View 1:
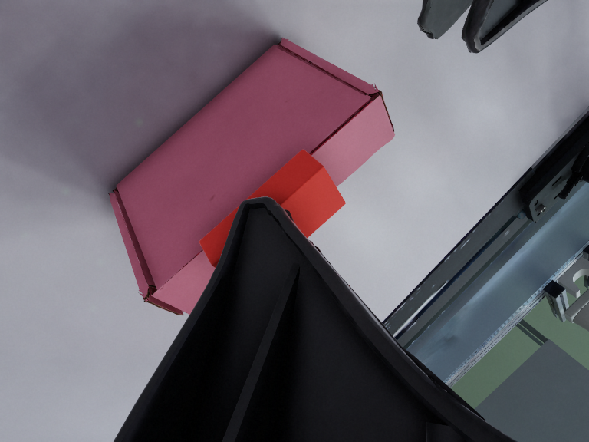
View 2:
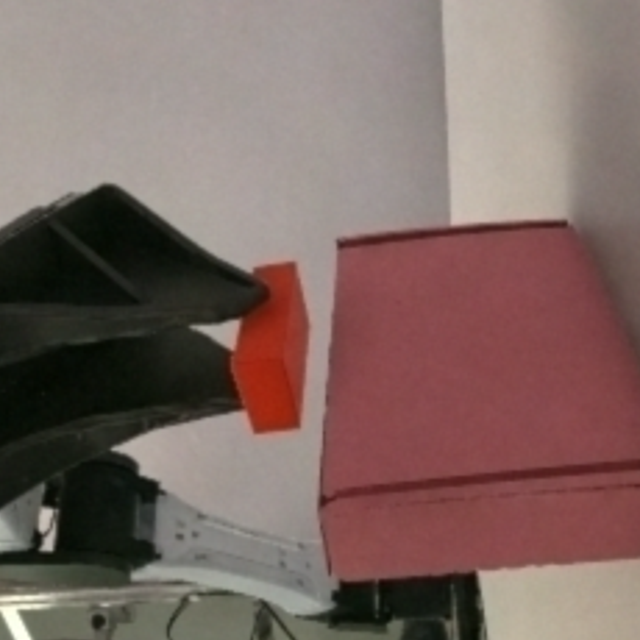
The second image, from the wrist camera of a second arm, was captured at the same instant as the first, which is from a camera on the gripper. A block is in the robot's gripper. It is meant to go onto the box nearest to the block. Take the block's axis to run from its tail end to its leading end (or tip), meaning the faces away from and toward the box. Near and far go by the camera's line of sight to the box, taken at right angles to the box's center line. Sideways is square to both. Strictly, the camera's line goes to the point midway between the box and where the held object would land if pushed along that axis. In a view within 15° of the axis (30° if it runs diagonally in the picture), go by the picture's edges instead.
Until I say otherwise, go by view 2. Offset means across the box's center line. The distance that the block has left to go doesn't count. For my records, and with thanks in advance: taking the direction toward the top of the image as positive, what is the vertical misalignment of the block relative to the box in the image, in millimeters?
+12 mm

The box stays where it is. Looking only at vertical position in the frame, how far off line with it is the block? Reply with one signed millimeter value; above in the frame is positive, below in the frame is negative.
+12 mm

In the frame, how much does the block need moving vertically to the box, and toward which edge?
12 mm, toward the bottom edge

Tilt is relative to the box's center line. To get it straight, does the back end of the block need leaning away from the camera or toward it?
Toward the camera

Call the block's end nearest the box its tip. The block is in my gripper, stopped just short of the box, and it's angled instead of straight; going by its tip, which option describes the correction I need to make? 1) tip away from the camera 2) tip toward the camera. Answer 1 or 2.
1

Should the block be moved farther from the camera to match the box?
Yes

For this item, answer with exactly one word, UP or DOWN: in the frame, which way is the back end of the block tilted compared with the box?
DOWN

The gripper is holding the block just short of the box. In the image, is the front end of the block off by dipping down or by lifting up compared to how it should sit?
up

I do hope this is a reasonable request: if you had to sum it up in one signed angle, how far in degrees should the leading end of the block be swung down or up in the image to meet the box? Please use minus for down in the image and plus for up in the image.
-3°
